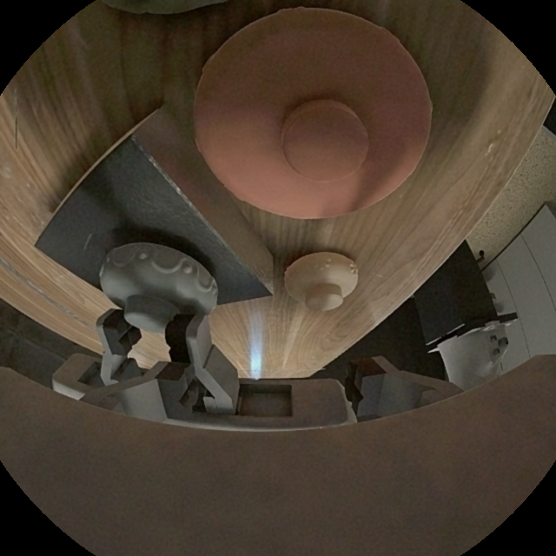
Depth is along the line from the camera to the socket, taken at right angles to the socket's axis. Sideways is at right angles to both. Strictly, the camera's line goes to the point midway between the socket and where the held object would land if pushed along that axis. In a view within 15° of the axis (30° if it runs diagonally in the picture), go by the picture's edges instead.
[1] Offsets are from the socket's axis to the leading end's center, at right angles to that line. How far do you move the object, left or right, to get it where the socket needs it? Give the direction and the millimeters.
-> 14 mm left
